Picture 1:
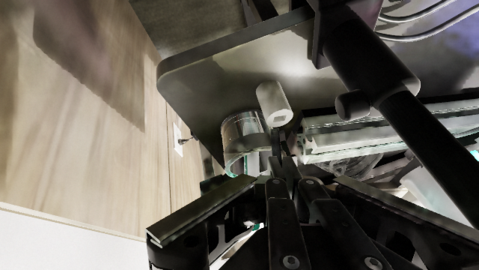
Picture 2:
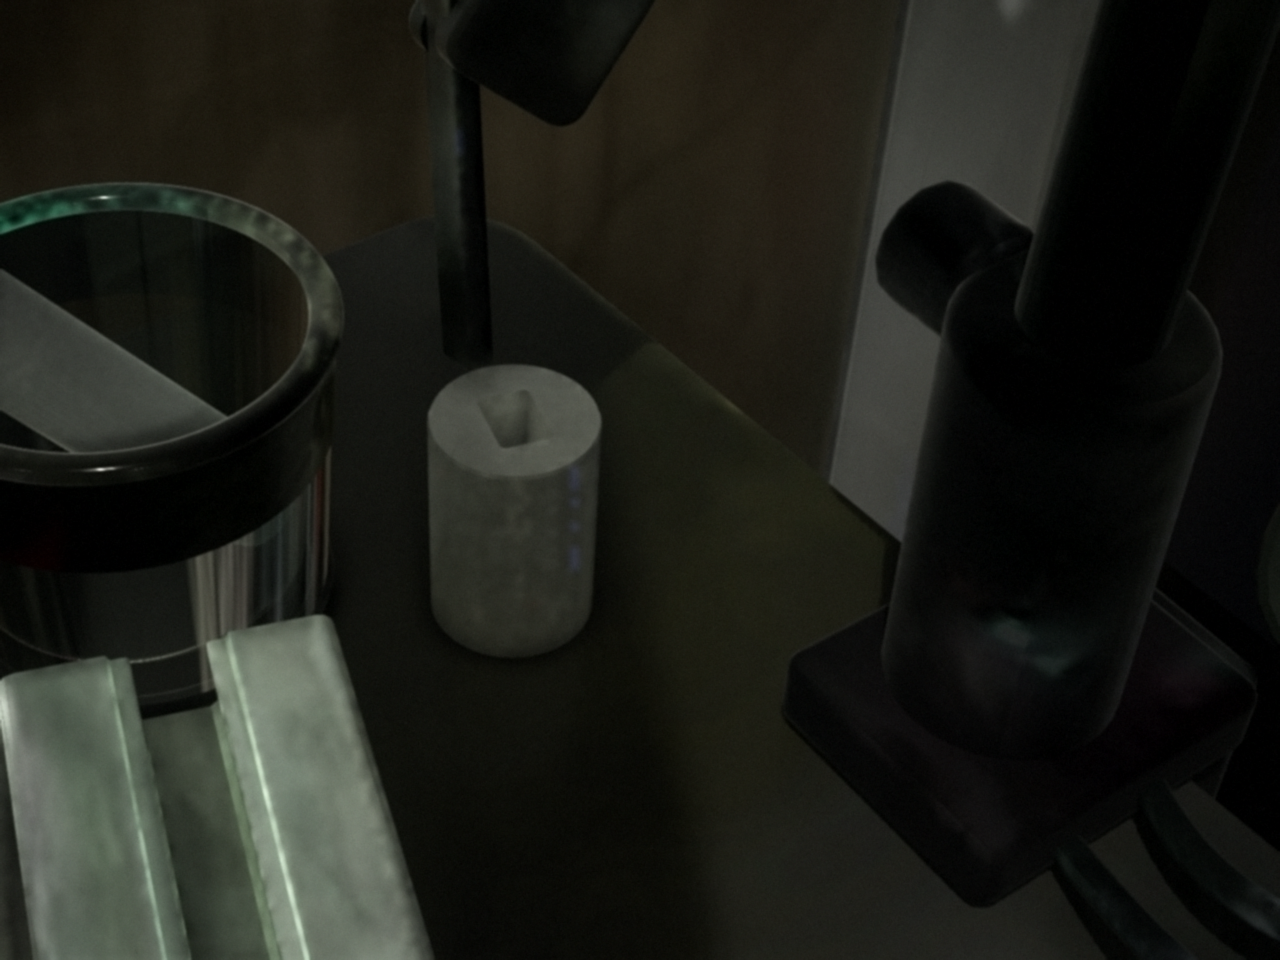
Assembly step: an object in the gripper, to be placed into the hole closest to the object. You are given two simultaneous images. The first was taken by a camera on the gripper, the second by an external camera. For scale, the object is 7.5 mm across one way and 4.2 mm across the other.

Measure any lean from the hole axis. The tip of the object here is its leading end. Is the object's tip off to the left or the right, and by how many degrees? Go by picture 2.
The right, 3.0°

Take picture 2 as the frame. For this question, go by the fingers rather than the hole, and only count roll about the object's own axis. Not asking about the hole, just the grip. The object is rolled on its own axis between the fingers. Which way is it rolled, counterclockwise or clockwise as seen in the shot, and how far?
Counterclockwise, 11.9°

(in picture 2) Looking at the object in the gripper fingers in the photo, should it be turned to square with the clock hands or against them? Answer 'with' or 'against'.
with

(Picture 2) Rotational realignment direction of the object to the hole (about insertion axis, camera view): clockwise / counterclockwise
clockwise

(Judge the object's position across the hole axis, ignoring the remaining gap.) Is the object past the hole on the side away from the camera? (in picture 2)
Yes

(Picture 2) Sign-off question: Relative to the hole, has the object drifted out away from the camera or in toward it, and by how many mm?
Out away from the camera, 4.1 mm

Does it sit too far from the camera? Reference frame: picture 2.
Yes.

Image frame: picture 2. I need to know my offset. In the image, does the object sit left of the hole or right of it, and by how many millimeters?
Left of it, 6.6 mm

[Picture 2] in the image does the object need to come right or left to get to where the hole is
right

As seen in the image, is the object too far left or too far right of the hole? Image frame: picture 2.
Too far left

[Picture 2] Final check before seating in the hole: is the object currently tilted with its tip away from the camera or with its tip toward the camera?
It is tilted with its tip 13.6° toward the camera.
